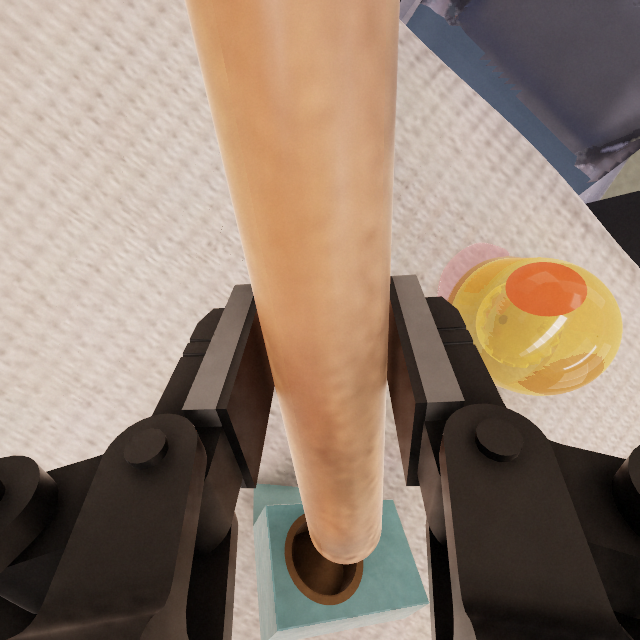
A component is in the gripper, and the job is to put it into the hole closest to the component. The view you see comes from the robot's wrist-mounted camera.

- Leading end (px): x=344, y=524
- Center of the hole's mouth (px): x=324, y=553
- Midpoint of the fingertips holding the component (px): x=327, y=330
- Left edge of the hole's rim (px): x=291, y=548
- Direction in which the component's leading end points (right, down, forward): [0.09, 0.79, 0.60]
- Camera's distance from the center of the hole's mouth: 16.7 cm

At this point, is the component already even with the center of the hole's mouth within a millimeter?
No
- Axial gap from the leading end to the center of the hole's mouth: 0.0197 m
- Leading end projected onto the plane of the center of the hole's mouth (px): x=325, y=546
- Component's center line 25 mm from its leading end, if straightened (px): x=375, y=489

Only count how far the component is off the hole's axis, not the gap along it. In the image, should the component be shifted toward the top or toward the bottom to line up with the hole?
Toward the bottom

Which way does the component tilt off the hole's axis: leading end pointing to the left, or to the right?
Right

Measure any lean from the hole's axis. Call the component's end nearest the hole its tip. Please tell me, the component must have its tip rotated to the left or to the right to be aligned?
To the left.
